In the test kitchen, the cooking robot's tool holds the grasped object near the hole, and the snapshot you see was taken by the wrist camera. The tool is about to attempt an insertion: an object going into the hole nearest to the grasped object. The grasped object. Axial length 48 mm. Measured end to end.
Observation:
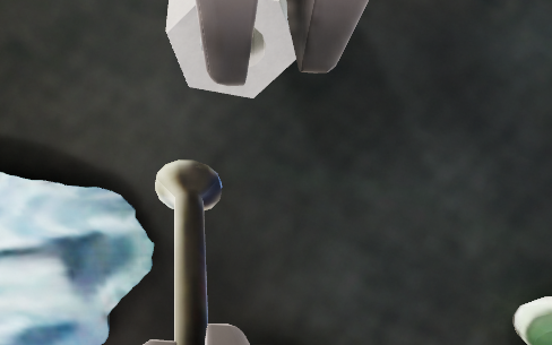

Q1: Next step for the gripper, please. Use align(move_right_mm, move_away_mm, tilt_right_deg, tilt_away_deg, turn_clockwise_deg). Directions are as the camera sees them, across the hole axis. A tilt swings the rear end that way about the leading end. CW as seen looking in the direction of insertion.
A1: align(5.2, -2.4, -1, 1, 0)
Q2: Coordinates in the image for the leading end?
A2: (188, 182)
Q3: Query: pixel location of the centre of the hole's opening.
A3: (232, 45)
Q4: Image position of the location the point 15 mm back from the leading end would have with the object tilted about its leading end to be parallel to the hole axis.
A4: (184, 267)
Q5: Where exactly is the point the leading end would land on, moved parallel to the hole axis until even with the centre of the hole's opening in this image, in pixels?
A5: (195, 58)
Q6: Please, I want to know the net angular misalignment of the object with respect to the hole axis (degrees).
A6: 1
